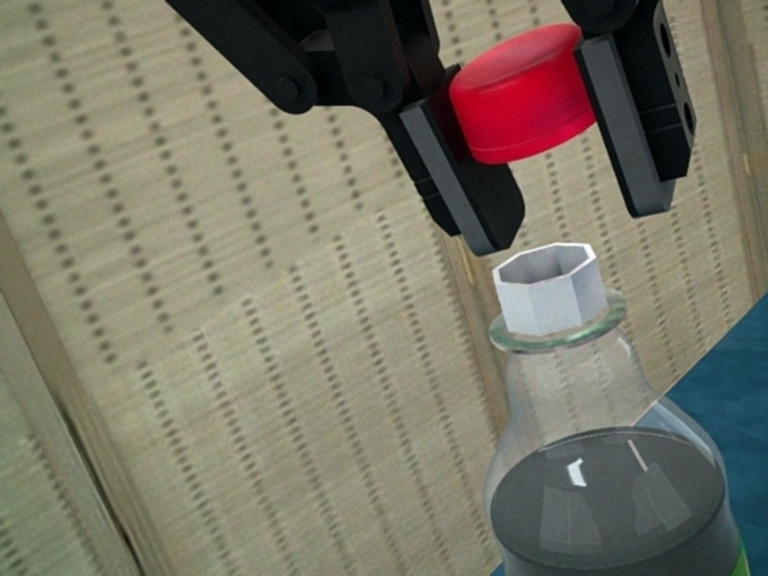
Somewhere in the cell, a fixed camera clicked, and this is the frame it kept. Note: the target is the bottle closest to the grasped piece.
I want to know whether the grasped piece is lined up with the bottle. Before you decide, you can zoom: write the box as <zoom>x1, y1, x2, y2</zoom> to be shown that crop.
<zoom>328, 0, 768, 440</zoom>
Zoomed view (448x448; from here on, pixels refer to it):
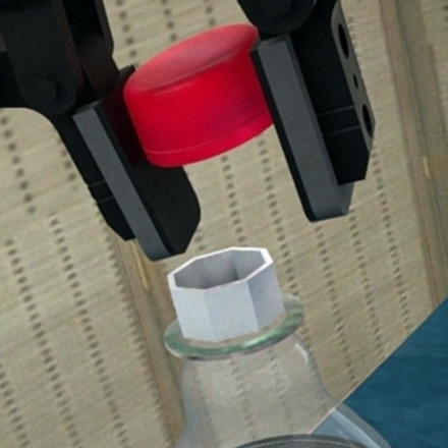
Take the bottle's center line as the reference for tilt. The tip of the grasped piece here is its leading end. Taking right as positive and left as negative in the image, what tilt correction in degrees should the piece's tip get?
-8°
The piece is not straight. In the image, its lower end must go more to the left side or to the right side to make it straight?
left
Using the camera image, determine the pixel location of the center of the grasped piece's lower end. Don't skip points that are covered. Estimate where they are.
[217, 127]
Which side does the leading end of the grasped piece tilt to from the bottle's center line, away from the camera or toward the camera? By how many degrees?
away, 7°
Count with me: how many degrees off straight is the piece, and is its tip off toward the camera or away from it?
7 degrees, away from the camera.
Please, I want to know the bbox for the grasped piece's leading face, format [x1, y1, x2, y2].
[147, 89, 291, 167]
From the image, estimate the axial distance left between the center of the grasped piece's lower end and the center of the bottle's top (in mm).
34.1 mm
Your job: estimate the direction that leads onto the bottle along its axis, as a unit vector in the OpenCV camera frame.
[0.30, 0.90, 0.33]
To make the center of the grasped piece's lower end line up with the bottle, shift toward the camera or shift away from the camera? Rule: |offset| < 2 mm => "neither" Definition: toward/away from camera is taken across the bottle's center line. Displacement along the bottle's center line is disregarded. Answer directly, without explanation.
away
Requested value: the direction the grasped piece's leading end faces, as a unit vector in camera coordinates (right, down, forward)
[0.44, 0.80, 0.40]
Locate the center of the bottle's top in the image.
[218, 268]
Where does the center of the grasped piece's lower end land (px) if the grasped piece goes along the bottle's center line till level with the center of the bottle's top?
[255, 279]
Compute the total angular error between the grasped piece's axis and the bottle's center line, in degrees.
11°
